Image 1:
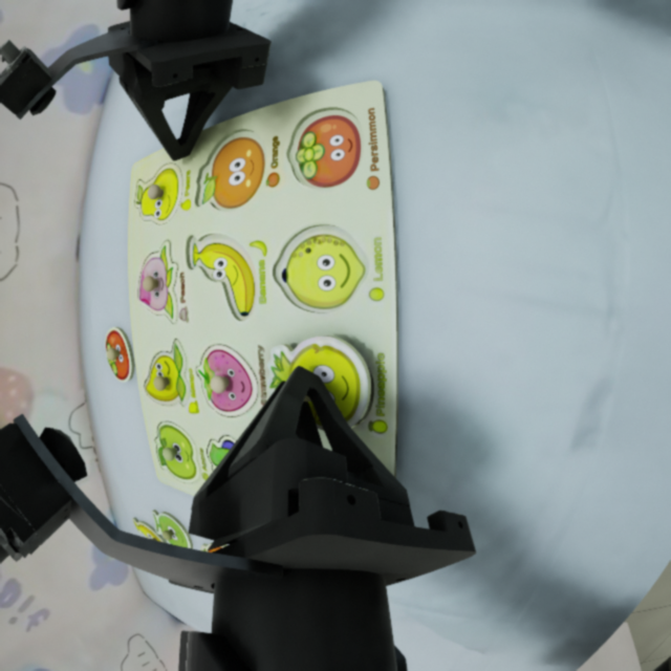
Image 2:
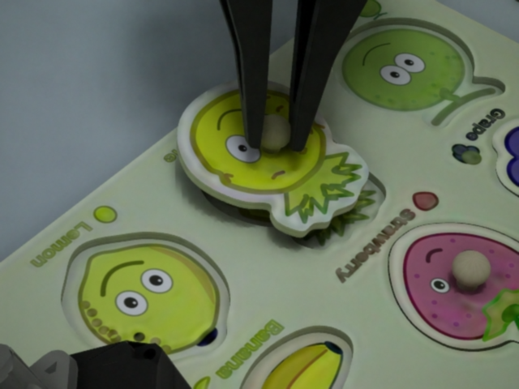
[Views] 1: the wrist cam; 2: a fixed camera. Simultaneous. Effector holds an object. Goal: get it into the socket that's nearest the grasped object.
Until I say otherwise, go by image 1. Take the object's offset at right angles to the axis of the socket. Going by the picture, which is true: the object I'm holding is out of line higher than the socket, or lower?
higher

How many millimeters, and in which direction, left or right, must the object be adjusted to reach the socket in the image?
4 mm, left

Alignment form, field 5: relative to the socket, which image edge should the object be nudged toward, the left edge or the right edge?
Left edge

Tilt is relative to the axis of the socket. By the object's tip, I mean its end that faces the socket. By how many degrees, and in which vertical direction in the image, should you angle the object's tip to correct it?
2° up

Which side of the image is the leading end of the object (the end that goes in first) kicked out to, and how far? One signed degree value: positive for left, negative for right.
-8°
